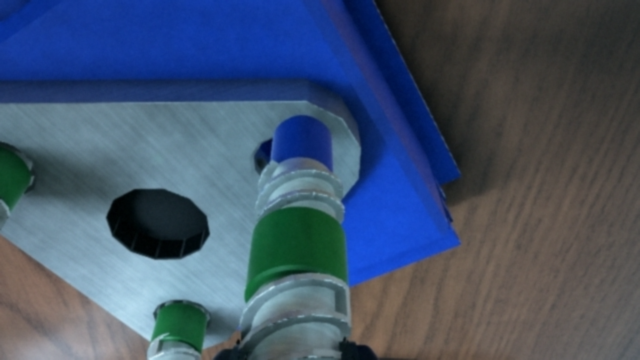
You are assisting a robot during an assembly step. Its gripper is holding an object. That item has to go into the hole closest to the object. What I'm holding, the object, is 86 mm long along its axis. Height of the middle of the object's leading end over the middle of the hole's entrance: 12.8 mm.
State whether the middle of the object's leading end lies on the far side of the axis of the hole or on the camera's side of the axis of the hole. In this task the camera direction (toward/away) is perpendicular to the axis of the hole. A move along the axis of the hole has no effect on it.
Camera's side
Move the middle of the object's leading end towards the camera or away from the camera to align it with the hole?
Away
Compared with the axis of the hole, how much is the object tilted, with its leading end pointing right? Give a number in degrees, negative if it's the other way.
+1
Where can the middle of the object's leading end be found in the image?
(302, 134)
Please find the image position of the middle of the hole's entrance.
(287, 164)
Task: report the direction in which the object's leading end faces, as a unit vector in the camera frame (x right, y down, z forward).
[-0.01, -0.65, 0.76]
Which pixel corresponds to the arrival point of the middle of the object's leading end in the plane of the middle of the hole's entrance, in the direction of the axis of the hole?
(302, 109)
